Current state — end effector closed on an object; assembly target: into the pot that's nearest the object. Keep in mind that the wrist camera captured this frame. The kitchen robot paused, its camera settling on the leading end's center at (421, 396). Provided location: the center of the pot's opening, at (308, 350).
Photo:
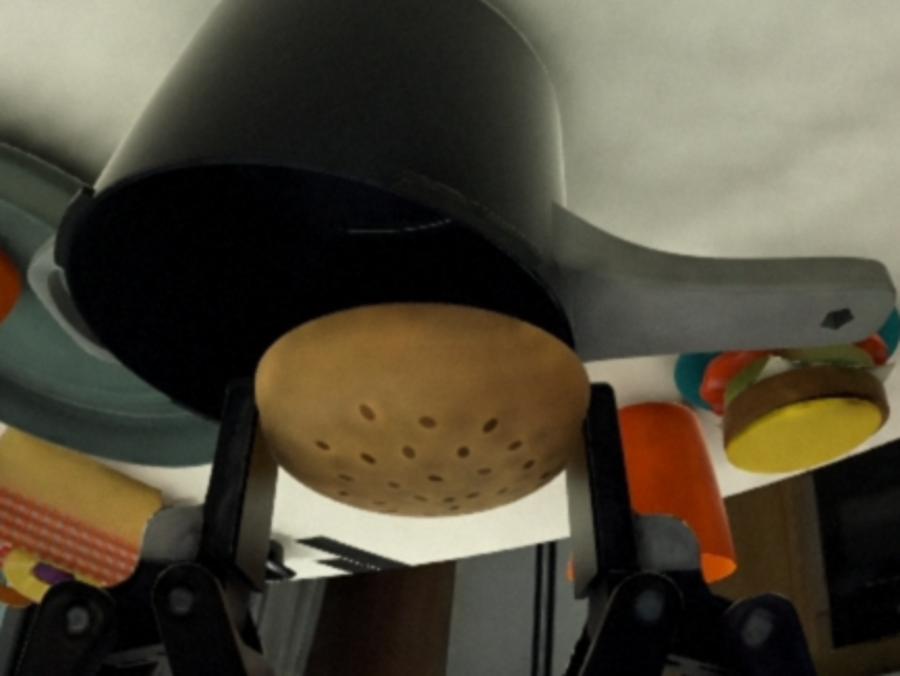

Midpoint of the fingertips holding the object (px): (420, 382)
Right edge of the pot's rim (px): (554, 395)
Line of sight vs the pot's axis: 61°
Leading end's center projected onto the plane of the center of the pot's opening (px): (427, 355)
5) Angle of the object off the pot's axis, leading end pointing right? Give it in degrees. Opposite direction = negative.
-4
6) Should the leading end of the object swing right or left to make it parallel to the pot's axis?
Right
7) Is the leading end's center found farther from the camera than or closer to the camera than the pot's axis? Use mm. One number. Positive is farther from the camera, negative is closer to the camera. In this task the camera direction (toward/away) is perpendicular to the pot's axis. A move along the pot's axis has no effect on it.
-7.5
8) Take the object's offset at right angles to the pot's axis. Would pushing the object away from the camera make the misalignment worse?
No
